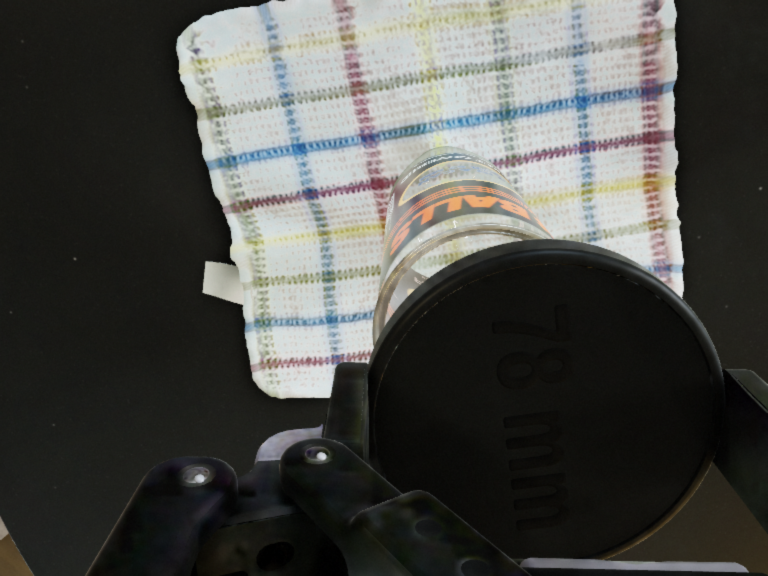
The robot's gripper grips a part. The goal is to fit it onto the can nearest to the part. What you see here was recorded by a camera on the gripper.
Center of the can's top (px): (485, 334)
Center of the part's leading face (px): (534, 405)
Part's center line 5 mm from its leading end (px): (538, 416)
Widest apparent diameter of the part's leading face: 349 px
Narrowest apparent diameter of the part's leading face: 306 px
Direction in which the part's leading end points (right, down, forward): [0.02, -0.32, 0.95]
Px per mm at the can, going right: 3.0
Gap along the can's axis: 7.18 cm
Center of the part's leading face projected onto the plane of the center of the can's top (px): (495, 299)
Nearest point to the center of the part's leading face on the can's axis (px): (519, 452)
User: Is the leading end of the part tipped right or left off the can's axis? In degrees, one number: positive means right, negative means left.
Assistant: 0
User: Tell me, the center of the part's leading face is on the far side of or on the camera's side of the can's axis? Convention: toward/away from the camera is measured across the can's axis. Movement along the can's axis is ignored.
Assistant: Camera's side
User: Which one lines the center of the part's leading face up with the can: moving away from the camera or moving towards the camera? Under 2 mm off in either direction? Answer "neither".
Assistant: Away
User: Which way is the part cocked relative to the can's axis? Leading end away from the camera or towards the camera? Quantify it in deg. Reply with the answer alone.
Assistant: 0 deg
